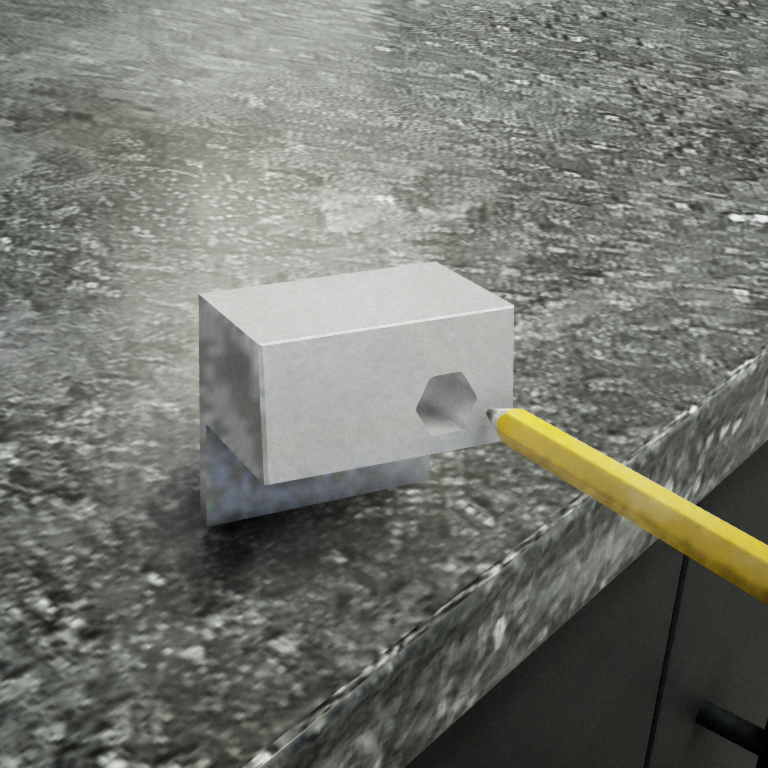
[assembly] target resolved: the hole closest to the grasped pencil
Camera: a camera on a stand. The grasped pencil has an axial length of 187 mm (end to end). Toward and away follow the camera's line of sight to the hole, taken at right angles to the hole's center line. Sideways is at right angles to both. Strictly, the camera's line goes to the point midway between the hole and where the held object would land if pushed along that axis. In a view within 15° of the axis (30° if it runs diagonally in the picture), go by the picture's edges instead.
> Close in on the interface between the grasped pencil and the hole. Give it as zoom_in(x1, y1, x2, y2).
zoom_in(360, 320, 570, 530)
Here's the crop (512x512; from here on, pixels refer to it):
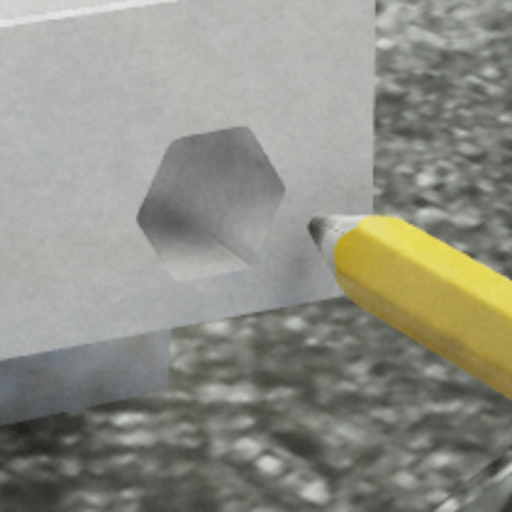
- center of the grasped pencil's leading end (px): [316, 225]
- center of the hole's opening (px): [211, 204]
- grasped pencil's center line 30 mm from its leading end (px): [490, 327]
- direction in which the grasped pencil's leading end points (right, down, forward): [-0.38, -0.24, 0.90]
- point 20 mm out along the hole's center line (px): [325, 286]
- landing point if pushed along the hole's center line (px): [304, 217]
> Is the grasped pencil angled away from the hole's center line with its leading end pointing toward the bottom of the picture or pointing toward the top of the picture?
down
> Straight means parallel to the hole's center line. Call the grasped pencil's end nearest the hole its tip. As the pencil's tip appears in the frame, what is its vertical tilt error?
Tip tilted down
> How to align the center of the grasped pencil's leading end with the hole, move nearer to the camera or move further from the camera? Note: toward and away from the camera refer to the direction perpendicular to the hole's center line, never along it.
nearer
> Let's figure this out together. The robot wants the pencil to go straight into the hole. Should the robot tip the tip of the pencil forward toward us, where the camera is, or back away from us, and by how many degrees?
Forward toward us, 4 degrees.
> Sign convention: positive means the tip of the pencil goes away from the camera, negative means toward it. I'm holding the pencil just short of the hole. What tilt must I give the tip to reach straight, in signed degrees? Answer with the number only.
-4
